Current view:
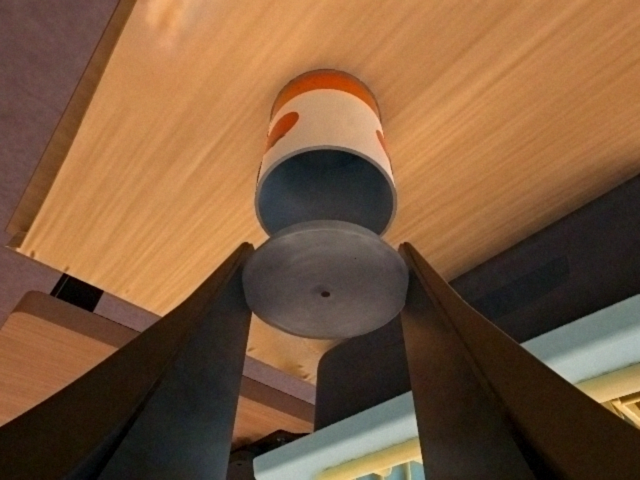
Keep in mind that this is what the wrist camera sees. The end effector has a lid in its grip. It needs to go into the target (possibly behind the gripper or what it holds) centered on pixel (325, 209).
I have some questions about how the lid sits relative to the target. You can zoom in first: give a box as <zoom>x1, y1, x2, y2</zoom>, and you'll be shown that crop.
<zoom>200, 80, 470, 350</zoom>
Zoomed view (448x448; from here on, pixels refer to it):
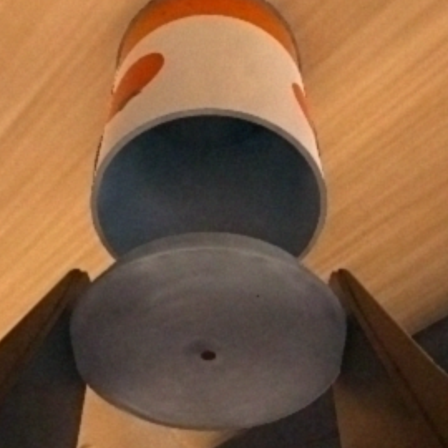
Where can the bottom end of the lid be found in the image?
[208, 322]
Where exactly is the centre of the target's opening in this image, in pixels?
[208, 214]
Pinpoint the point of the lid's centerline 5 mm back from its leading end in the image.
[207, 344]
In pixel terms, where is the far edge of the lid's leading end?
[208, 393]
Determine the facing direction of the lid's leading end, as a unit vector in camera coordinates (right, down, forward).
[0.02, -0.68, 0.73]
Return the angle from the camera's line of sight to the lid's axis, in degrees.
48
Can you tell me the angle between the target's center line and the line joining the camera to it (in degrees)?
38
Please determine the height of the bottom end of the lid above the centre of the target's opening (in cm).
2.05
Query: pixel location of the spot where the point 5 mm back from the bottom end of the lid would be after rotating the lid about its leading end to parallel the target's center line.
[208, 344]
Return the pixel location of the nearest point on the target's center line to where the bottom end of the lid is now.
[208, 291]
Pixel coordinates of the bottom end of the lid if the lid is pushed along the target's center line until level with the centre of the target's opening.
[208, 244]
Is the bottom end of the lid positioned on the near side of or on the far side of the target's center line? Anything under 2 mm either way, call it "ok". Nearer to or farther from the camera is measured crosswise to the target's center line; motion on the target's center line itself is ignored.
far side
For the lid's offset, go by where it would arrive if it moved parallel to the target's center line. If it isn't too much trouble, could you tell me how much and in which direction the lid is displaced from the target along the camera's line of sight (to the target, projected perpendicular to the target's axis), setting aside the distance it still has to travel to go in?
7.5 mm away from the camera
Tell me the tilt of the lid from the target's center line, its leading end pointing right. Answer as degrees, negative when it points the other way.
0
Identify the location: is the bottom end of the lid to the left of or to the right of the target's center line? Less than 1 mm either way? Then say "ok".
ok
